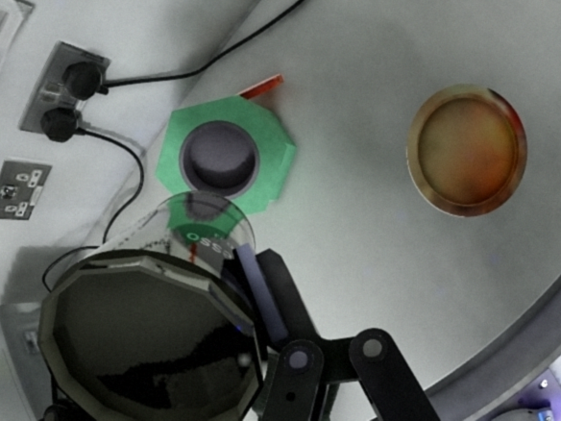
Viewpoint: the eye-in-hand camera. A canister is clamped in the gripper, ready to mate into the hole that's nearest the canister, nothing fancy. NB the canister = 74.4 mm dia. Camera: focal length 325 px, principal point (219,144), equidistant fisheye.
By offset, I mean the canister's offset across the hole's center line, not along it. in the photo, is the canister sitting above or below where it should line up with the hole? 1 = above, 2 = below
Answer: 2
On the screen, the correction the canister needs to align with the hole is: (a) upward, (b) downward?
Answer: (a) upward
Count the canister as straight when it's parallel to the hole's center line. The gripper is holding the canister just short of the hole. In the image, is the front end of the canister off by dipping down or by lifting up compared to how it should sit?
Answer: down
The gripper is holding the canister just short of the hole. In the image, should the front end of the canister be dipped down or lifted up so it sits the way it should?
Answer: up
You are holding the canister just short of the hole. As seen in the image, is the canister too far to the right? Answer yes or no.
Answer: Yes
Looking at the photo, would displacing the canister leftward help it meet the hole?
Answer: Yes
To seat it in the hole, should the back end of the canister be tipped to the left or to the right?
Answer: left
